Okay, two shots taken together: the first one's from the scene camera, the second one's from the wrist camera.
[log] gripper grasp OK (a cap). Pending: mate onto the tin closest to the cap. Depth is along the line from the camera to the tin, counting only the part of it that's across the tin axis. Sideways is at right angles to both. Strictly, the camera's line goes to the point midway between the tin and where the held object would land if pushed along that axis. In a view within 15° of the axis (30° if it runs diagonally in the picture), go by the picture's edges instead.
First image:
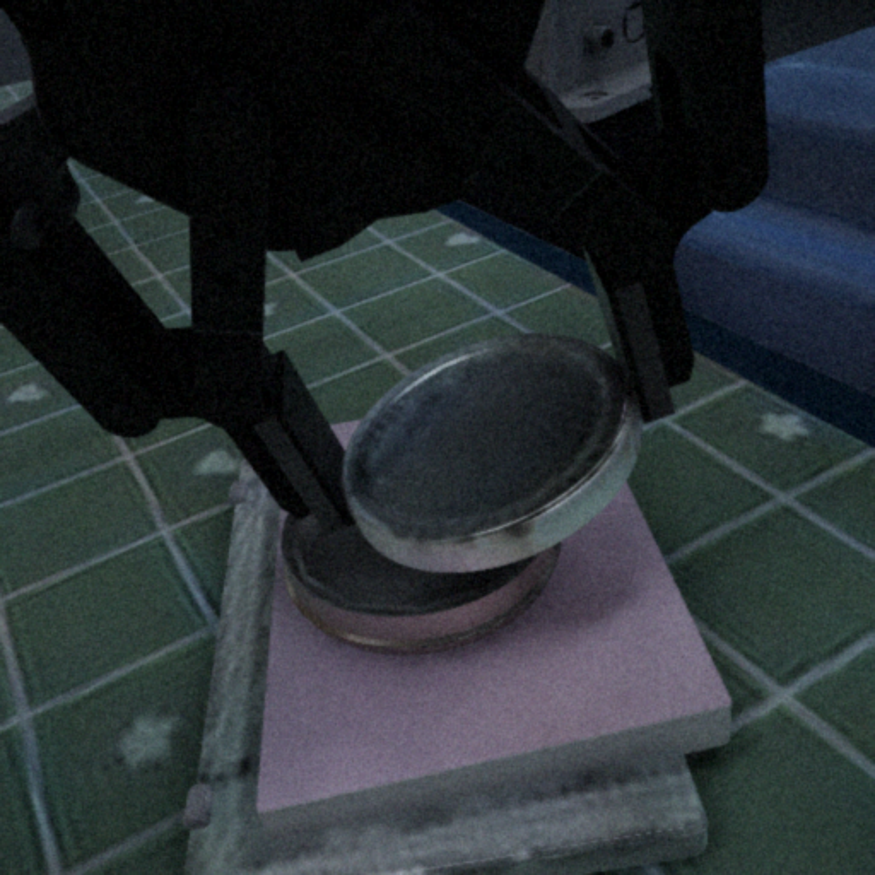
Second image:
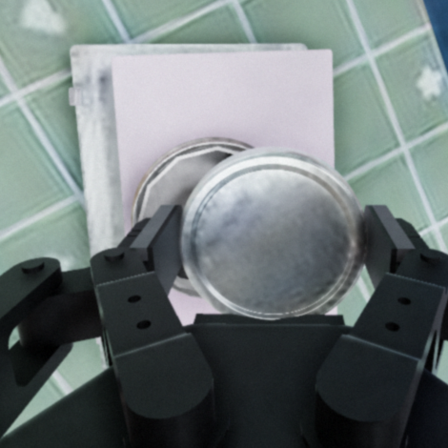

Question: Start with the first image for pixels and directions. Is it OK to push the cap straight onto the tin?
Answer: Not yet. Tilt the cap's rear end 13° to the right and 3° further from the camera, pivoting on its leading end. Move the cap 19.3 mm to the left. Then slide it straight on.
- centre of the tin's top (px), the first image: (416, 516)
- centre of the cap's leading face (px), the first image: (492, 455)
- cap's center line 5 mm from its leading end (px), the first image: (485, 439)
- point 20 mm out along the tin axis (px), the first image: (403, 447)
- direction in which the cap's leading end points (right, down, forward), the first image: [0.35, 0.72, 0.59]
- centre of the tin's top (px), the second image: (216, 222)
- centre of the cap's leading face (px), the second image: (273, 235)
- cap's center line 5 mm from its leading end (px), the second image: (272, 240)
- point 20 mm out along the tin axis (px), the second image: (222, 239)
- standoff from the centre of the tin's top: 15.3 mm
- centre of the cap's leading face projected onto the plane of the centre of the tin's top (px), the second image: (264, 223)
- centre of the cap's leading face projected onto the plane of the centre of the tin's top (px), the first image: (498, 508)
